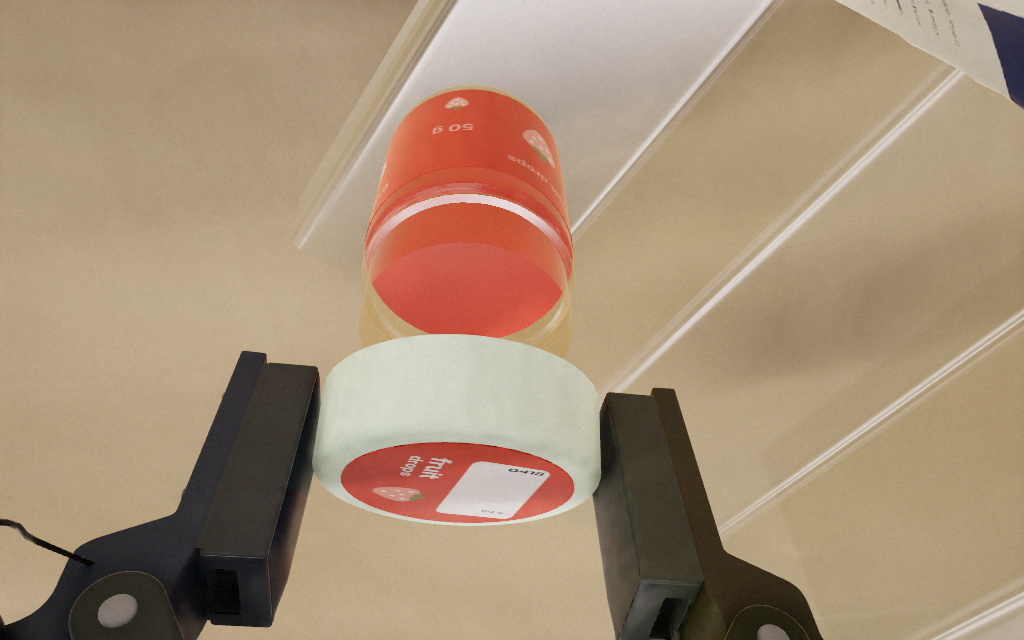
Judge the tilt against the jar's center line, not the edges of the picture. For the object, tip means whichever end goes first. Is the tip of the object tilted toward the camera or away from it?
toward
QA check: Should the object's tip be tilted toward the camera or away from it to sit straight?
The tip should be tilted 20.3° away from the camera.
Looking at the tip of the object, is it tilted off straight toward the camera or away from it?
Toward
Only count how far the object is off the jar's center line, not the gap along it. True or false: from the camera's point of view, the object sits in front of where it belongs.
False
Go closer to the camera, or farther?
Closer.
